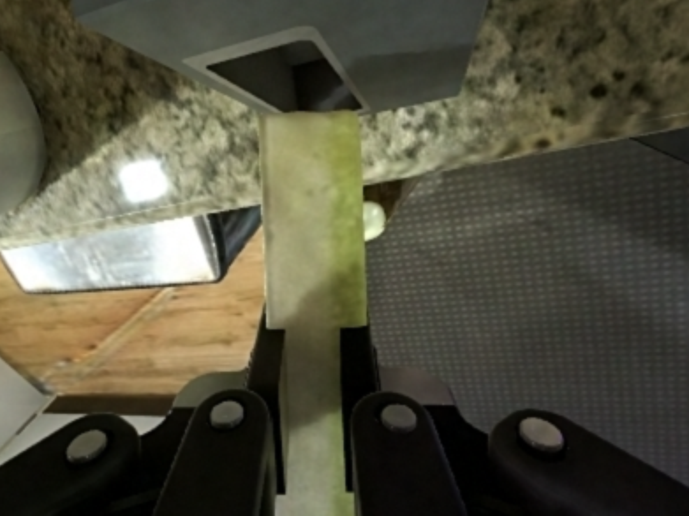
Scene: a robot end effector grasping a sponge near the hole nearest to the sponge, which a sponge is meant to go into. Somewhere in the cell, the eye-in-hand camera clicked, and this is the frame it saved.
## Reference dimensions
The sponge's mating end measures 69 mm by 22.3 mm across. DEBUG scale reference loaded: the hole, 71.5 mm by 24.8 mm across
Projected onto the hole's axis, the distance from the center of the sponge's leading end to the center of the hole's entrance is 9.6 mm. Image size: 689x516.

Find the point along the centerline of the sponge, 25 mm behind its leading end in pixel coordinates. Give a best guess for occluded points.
(311, 210)
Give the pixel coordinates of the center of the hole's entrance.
(303, 92)
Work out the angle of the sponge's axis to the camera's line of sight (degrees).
83.4
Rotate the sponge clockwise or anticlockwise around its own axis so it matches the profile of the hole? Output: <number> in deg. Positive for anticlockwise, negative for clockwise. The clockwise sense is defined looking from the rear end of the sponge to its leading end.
15.5
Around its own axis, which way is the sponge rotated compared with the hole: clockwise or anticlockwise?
Clockwise
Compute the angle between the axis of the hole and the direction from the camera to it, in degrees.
73.6
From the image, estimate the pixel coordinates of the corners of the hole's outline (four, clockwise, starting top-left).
(203, 66), (311, 37), (364, 108), (299, 122)
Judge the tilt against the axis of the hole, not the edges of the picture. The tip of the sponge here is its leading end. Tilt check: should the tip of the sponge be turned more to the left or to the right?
left
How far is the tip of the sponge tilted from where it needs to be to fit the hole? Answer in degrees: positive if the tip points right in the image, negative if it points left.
+5.5°
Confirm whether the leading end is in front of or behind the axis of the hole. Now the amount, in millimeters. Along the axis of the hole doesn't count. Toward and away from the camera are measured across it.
2 mm behind
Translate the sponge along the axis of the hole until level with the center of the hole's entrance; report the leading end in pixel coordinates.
(303, 94)
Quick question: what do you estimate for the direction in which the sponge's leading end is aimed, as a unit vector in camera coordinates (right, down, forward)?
[-0.05, -1.00, -0.01]
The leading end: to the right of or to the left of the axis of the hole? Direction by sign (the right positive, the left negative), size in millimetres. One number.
0
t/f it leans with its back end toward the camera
false
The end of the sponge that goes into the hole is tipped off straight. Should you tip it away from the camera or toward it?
away
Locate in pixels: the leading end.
(307, 126)
